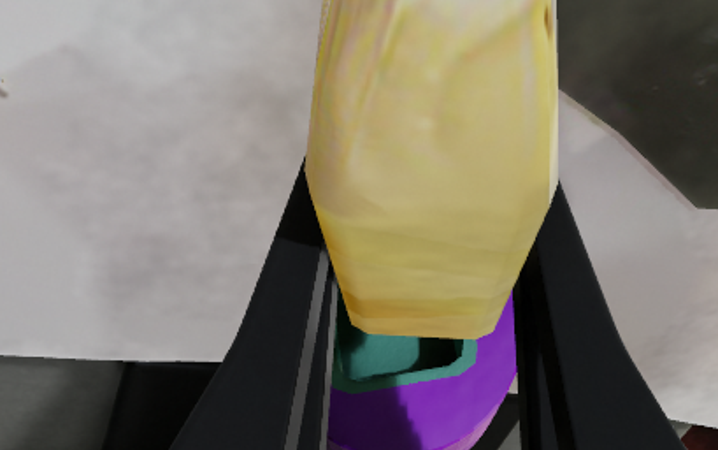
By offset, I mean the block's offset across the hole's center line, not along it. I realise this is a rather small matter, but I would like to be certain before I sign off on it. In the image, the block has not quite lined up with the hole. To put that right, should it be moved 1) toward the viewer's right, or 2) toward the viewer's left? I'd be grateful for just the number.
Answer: 2

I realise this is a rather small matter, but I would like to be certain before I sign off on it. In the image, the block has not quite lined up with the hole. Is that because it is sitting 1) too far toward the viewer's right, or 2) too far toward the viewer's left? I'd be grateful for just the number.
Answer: 1

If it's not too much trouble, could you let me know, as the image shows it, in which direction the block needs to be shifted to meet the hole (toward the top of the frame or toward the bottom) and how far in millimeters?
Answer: Toward the top of the frame, 2 mm

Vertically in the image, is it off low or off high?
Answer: Low

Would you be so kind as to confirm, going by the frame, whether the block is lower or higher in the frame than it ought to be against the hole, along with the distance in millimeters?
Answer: Lower, 2 mm

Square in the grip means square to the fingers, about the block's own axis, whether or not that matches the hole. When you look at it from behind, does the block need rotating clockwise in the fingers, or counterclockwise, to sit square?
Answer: counterclockwise

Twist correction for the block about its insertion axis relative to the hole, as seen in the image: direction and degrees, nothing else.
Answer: counterclockwise 13°

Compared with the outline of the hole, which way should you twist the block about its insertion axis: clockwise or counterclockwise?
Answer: Twist it counterclockwise.

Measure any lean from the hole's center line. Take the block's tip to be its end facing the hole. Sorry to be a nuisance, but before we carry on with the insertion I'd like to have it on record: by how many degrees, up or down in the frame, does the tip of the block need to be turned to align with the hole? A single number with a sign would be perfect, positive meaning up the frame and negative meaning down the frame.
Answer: -3°
